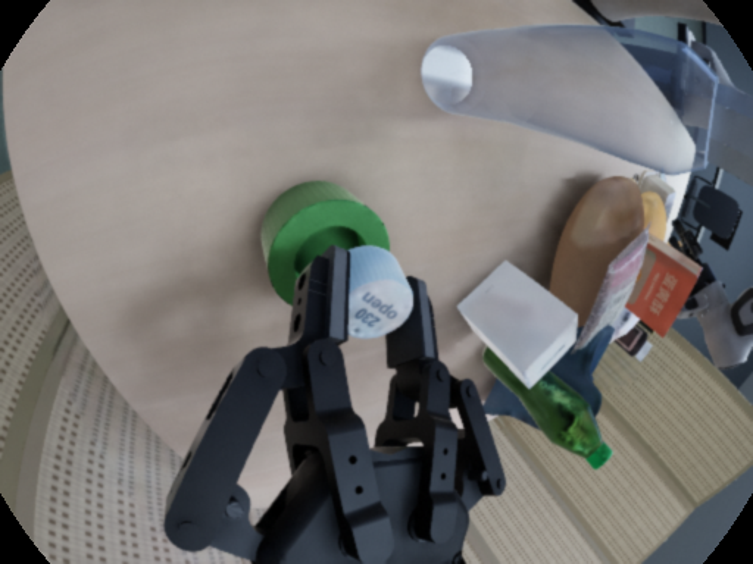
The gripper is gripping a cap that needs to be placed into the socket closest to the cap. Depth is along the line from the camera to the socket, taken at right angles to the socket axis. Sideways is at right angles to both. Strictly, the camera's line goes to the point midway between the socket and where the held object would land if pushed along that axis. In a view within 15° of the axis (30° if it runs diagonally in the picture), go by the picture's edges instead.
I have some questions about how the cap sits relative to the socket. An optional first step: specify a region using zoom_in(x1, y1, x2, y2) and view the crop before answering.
zoom_in(250, 170, 410, 330)
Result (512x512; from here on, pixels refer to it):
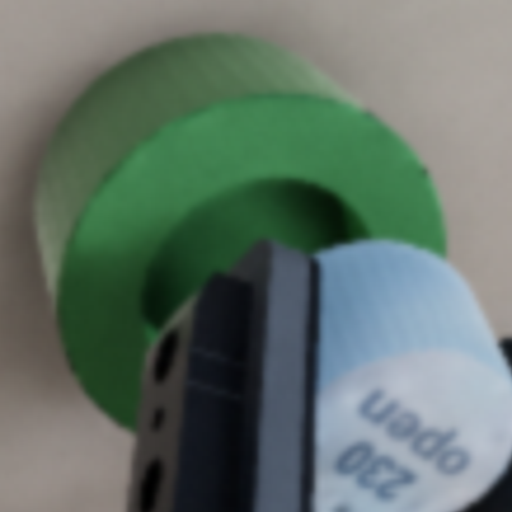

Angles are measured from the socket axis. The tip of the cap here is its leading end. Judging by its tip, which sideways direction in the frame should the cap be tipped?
Left

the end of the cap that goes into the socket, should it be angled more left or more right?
left
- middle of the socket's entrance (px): [262, 292]
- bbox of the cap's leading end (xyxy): [237, 237, 474, 433]
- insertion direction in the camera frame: [-0.41, -0.52, 0.74]
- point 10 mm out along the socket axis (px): [283, 324]
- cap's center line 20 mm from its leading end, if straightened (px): [420, 425]
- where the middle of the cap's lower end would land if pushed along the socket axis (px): [306, 271]
